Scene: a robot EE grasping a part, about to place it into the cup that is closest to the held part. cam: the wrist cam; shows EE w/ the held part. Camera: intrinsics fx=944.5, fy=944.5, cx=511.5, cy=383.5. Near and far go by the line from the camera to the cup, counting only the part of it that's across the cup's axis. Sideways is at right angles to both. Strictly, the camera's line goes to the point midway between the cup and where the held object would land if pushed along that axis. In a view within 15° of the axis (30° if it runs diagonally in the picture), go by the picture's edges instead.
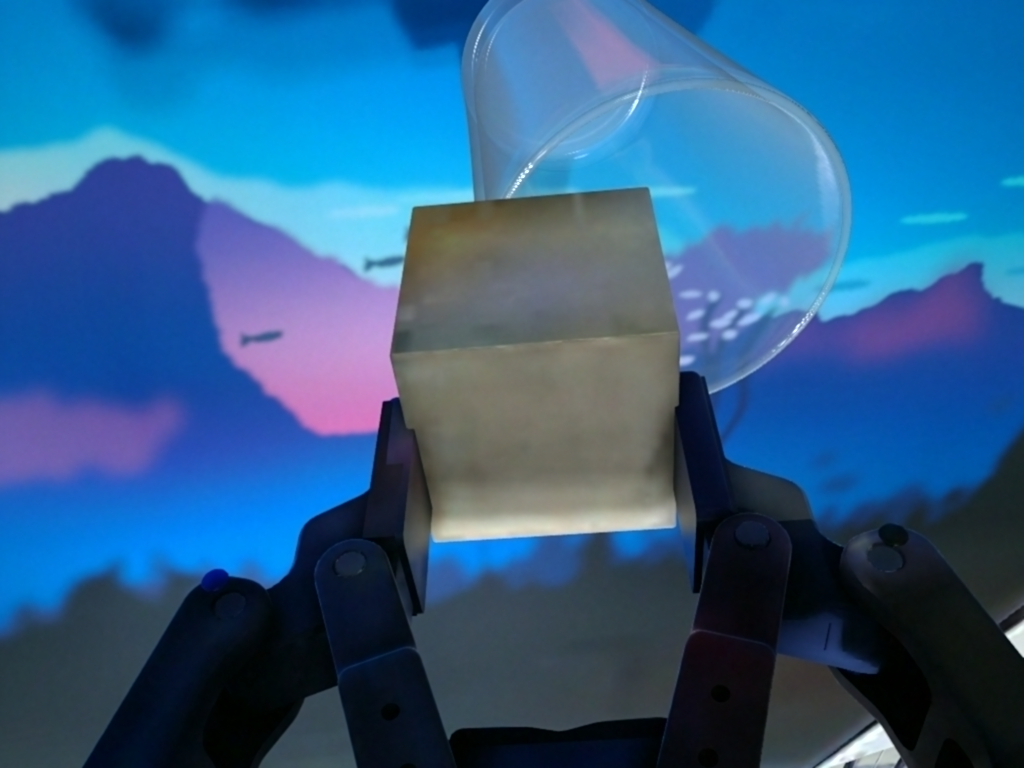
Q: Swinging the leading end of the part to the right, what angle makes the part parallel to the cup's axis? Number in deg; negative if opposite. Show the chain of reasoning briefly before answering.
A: Leading end at (539, 293)
50 mm back along its center line: (543, 447)
If it were straight, that would be at (589, 439)
The difference has a component of 44.3 px to the left
At about 5.29 px/mm, that's 44.3 / 5.29 = 8.4 mm
Its rear end leans asin(8.4 / 50) = 10° that way, so its leading end points to the right
Answer: -10
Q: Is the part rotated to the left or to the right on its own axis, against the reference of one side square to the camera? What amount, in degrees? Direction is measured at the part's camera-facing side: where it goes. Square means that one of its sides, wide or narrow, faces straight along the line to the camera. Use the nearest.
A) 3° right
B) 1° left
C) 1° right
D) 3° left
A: D
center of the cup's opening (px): (669, 266)
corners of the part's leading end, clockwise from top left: (411, 205), (649, 184), (649, 369), (445, 384)
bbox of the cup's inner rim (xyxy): [490, 89, 844, 403]
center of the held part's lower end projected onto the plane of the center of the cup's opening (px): (534, 279)
